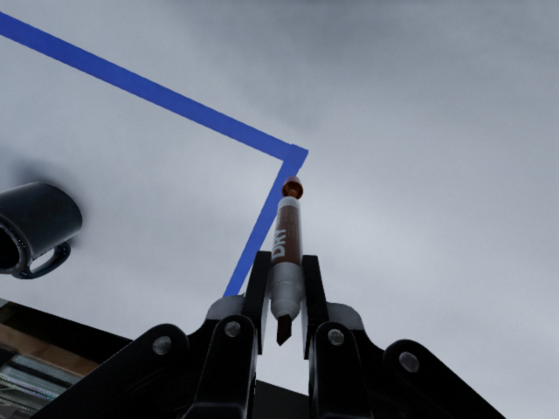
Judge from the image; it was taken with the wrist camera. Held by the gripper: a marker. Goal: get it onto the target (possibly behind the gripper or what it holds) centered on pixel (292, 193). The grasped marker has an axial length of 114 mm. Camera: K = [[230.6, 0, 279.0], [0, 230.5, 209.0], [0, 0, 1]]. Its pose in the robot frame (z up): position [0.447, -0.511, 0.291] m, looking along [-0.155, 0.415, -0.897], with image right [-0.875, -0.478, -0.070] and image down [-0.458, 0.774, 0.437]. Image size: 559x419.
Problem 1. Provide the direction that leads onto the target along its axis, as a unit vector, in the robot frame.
[0.00, 0.00, -1.00]
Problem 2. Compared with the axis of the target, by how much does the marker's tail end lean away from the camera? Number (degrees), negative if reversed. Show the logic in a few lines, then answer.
If it were straight, the marker would be seen about 25° from end-on
It's seen about 24° from end-on
Its tail end leans 25 - 24 = 1° closer to the camera, so its leading end points farther from the camera
Answer: -1
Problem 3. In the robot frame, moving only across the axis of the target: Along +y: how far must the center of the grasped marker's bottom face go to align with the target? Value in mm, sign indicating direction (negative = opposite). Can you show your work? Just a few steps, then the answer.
Move right ≈ 1.9 mm, along [-0.89, -0.45, 0.00]
Move farther from the camera ≈ -3.3 mm, along [-0.45, 0.89, 0.00]
y: 1.9 × -0.45 + -3.3 × 0.89 = -3.8 mm
Answer: -3.8
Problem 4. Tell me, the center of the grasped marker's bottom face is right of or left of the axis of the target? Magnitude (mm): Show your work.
Leading end at [289, 206], target at [292, 193]
Gap along the axis ≈ 19.3 mm
Pushed straight on, it lands at [289, 197]
Its miss has a component of 2.2 px left
Scale that way ≈ 1.16 px/mm
Offset = 2.2 / 1.16 = 1.9 mm
Answer: Left, 1.9 mm
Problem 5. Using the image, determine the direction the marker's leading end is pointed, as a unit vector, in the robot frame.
[0.01, 0.02, -1.00]
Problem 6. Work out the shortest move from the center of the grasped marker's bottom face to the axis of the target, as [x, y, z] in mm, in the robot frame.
[-0.3, -3.8, 0.0]
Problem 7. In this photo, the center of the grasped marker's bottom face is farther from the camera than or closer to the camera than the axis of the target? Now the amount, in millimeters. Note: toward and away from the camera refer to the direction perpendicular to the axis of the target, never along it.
Farther, 3.3 mm
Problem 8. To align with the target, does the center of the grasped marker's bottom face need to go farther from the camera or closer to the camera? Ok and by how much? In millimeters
Closer, 3.3 mm
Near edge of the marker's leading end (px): [289, 196]
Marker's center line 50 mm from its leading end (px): [287, 240]
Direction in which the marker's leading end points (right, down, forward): [0.05, -0.42, 0.90]
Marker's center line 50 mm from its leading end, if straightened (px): [286, 241]
